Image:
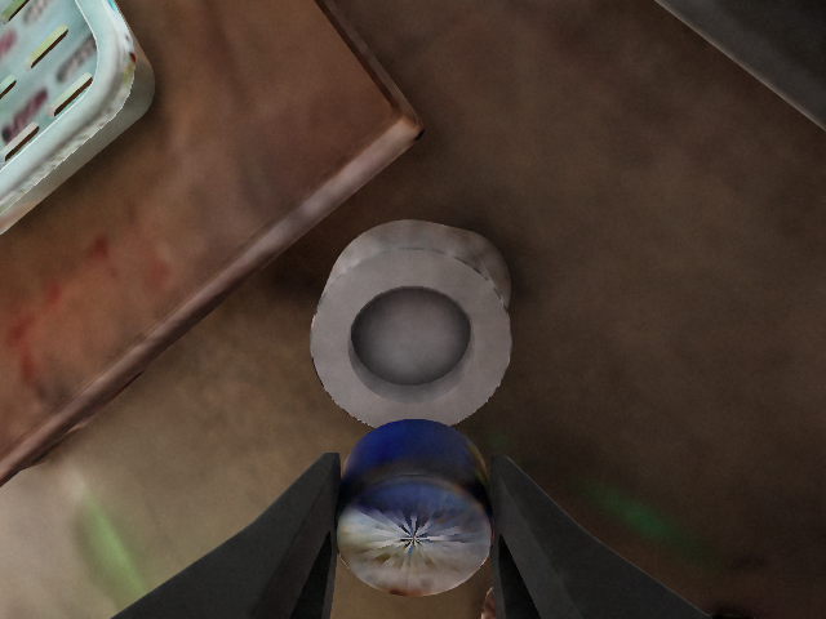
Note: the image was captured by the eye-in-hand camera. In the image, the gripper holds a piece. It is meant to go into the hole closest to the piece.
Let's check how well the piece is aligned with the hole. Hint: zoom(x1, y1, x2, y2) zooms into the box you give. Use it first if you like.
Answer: zoom(260, 189, 690, 619)
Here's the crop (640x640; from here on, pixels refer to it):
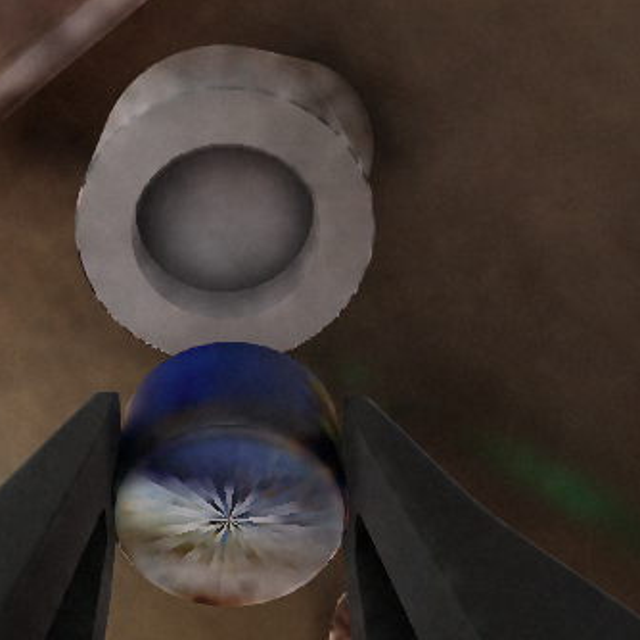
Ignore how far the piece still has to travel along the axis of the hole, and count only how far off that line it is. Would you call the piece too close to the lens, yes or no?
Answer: No
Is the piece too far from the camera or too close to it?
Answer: Too far from the camera, by 17.6 mm.
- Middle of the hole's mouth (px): x=225, y=234
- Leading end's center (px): x=230, y=435
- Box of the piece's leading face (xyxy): [122, 341, 337, 520]
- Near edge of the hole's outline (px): x=222, y=142
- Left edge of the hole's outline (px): x=130, y=238
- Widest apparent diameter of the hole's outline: 189 px
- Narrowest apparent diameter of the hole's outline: 173 px
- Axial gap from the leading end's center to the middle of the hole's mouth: 29.3 mm
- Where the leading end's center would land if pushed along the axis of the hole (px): x=226, y=329
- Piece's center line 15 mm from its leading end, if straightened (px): x=233, y=510
